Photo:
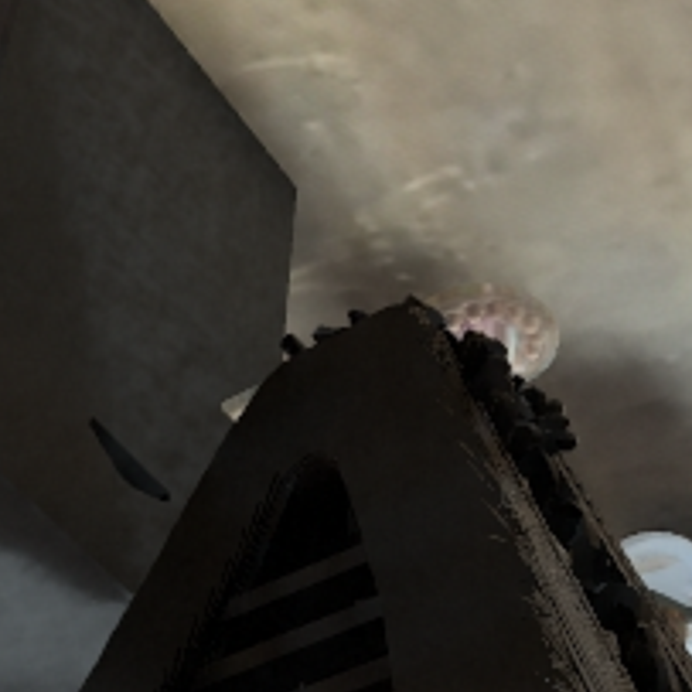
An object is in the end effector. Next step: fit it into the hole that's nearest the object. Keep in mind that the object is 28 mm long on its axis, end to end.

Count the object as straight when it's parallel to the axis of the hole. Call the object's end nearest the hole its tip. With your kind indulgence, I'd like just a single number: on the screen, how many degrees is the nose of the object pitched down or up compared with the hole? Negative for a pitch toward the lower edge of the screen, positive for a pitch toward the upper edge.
-3°
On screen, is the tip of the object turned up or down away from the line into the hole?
down
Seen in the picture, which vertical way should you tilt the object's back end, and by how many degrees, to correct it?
Down, 3°
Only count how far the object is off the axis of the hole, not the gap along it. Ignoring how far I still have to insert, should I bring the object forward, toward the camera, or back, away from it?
I should bring it back.
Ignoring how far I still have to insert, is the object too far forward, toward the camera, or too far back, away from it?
It's too far forward.
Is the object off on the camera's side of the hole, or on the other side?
the camera's side
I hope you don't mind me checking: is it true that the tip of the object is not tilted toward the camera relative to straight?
Yes
